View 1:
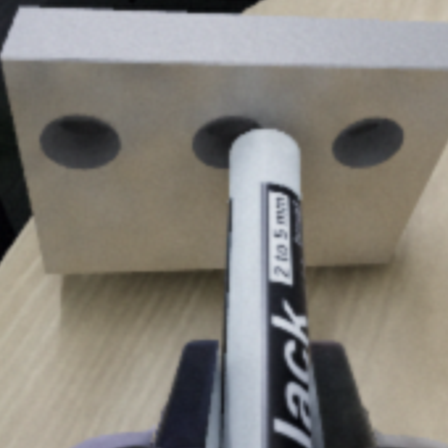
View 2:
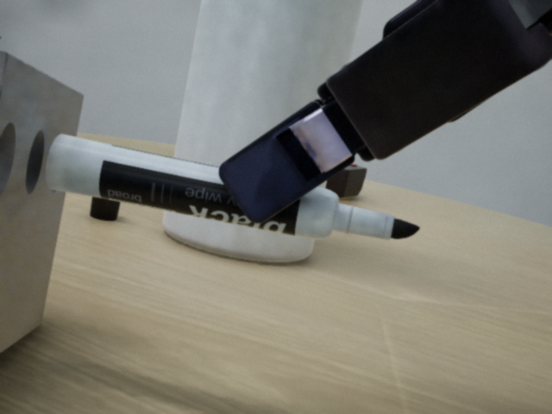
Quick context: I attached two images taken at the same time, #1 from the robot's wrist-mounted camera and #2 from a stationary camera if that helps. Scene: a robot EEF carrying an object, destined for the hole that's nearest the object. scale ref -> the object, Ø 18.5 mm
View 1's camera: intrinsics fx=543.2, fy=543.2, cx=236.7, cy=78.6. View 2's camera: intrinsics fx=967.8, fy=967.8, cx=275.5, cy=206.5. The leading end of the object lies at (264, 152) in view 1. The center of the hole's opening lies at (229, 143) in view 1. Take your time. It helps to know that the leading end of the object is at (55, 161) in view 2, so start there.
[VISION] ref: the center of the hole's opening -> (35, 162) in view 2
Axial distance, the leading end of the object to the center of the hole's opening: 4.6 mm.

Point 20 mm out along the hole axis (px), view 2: (97, 174)
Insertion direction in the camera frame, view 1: [-0.10, -0.63, 0.77]
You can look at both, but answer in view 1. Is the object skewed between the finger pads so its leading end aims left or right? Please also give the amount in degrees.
Right, 0.7°
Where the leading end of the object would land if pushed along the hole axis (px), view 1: (262, 140)
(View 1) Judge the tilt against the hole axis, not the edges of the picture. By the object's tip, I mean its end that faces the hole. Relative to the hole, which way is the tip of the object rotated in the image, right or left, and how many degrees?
Right, 7.7 degrees
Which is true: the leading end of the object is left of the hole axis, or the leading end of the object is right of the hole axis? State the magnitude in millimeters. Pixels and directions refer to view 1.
Right, 9.0 mm
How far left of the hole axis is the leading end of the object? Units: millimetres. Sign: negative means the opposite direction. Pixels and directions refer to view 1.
-9.0
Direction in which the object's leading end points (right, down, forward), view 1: [0.04, -0.63, 0.78]
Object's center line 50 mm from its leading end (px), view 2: (204, 190)
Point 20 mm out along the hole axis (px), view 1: (237, 202)
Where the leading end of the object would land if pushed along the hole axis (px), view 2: (41, 158)
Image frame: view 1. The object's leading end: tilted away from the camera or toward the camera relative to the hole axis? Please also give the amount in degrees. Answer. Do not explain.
Away, 1.5°
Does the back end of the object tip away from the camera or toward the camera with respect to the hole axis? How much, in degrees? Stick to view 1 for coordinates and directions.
Toward, 1.5°
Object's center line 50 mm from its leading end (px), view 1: (265, 337)
